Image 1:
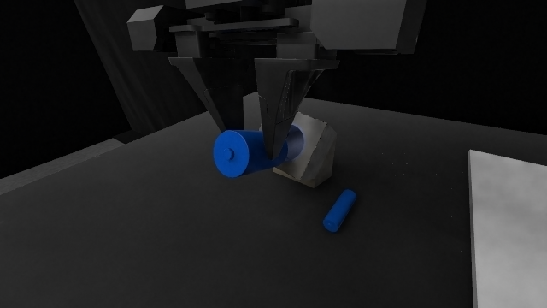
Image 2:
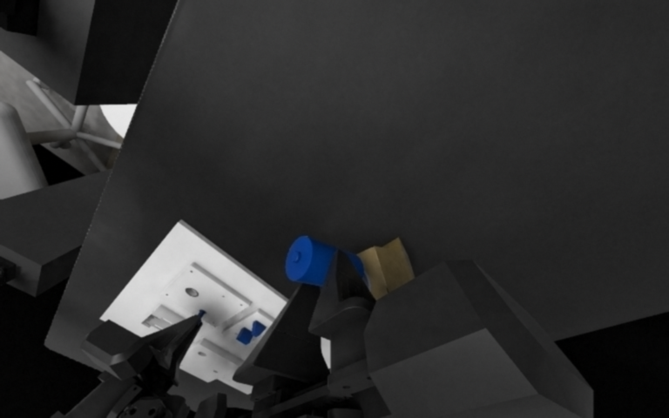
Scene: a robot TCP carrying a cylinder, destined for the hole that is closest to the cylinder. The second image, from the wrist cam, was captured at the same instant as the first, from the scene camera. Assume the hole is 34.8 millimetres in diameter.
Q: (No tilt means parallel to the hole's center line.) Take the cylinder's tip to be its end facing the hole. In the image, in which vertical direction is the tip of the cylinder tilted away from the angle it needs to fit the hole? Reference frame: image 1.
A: Up

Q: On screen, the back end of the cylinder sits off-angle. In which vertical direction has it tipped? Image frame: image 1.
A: Down

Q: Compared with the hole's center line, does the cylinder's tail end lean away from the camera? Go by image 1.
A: yes

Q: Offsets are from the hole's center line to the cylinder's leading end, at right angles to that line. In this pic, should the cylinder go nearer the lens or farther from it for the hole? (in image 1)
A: Nearer
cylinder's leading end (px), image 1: (272, 149)
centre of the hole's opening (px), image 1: (286, 142)
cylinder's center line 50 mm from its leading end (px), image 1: (237, 153)
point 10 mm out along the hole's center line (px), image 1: (282, 141)
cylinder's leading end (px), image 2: (349, 271)
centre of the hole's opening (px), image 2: (353, 285)
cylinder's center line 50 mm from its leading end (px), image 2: (306, 259)
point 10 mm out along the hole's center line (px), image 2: (346, 286)
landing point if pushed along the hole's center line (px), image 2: (355, 272)
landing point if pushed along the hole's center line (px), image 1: (276, 149)
